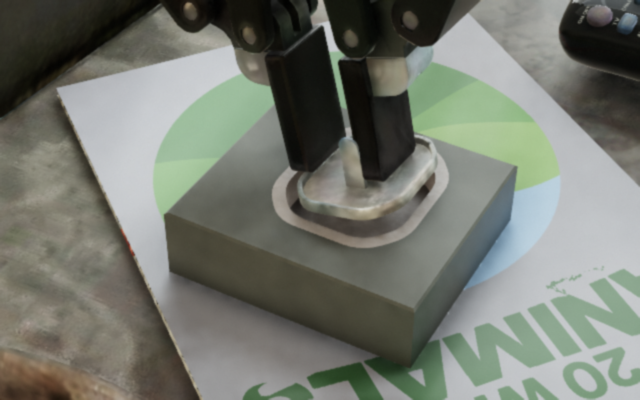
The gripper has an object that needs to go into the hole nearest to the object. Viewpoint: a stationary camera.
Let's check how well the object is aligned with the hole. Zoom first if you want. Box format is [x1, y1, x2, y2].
[220, 100, 490, 370]
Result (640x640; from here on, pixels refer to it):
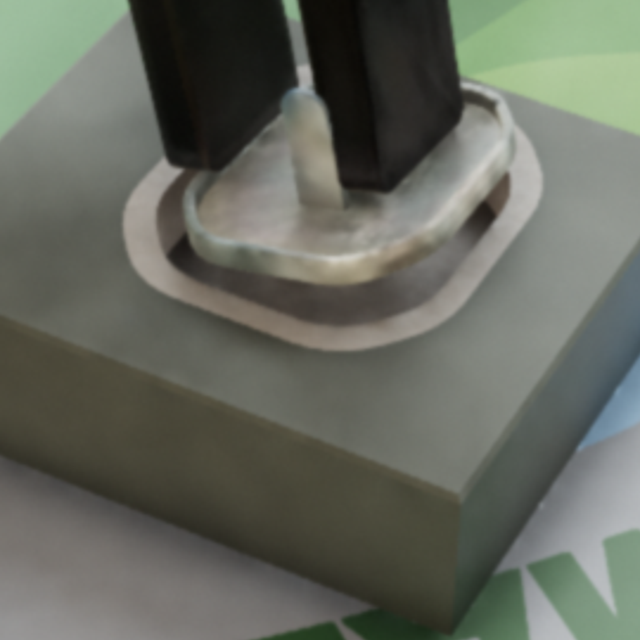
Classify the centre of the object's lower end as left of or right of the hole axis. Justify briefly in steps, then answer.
Leading end at (352, 186), hole at (334, 198)
Gap along the axis ≈ 4.5 mm
Pushed straight in, it lands at (351, 215)
Its miss has a component of 17.7 px right
Scale that way ≈ 8.39 px/mm
Offset = 17.7 / 8.39 = 2.1 mm
So: right
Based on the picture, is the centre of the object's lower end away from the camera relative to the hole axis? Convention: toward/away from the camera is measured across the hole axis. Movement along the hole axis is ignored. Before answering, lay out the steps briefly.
Leading end at (352, 186), hole at (334, 198)
Gap along the axis ≈ 4.5 mm
Pushed straight in, it lands at (351, 215)
Its miss has a component of 15.8 px toward the camera
Scale that way ≈ 5.37 px/mm
Offset = 15.8 / 5.37 = 2.9 mm
So: no
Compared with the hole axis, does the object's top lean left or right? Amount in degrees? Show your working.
Leading end at (352, 186)
10 mm back along its center line: (339, 114)
If it were straight, that would be at (355, 119)
The difference has a component of 16.4 px left
At about 8.63 px/mm, that's 16.4 / 8.63 = 1.9 mm
Its top leans asin(1.9 / 10) = 11° that way, so its leading end points right
So: left, 11°
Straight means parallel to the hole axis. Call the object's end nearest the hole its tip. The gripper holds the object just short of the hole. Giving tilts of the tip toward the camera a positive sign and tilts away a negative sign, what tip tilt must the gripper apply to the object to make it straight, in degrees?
-7°
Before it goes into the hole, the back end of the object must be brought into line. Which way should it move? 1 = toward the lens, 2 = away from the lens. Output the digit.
1
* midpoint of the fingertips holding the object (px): (316, 145)
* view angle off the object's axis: 58°
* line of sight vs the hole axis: 50°
